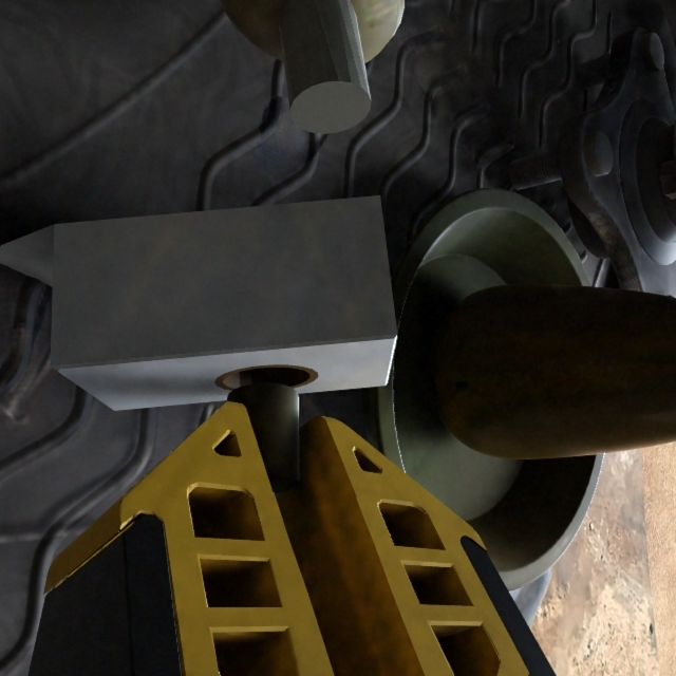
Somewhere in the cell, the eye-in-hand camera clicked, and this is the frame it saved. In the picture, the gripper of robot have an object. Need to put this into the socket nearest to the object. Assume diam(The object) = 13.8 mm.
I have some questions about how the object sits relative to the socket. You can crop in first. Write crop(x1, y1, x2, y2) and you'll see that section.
crop(190, 330, 370, 510)
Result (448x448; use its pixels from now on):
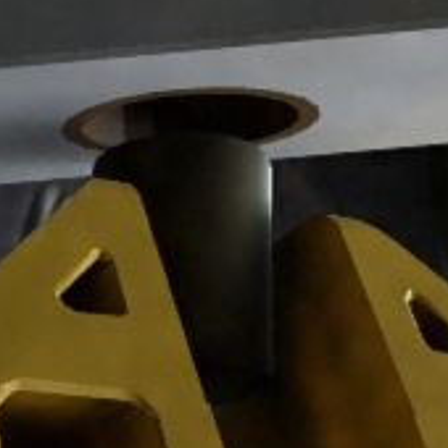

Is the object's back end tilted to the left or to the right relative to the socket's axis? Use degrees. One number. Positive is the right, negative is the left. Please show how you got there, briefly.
Leading end at [181, 163]
10 mm back along its center line: [185, 286]
If it were straight, that would be at [189, 290]
The difference has a component of 3.7 px to the left
At about 13.26 px/mm, that's 3.7 / 13.26 = 0.3 mm
Its back end leans asin(0.3 / 10) = 2° that way, so its leading end points to the right
Answer: -2

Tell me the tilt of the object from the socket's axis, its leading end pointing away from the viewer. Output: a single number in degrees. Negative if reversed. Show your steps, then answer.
If it were straight, the object would be seen about 76° from end-on
It's seen about 68° from end-on
Its back end leans 76 - 68 = 8° toward the viewer, so its leading end points away from the viewer
Answer: 8

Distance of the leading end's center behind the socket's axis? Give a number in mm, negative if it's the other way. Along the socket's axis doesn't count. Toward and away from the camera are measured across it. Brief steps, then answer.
Leading end at [181, 163], socket at [191, 123]
Gap along the axis ≈ 1.8 mm
Pushed straight in, it lands at [180, 141]
Its miss has a component of 16.7 px away from the viewer
Scale that way ≈ 3.29 px/mm
Offset = 16.7 / 3.29 = 5.1 mm
Answer: 5.1

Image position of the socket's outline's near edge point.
[190, 94]

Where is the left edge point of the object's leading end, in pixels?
[91, 167]

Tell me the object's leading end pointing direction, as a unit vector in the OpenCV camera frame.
[-0.07, -0.90, 0.44]

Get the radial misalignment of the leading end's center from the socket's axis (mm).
5.2

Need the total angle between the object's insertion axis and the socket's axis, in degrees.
8
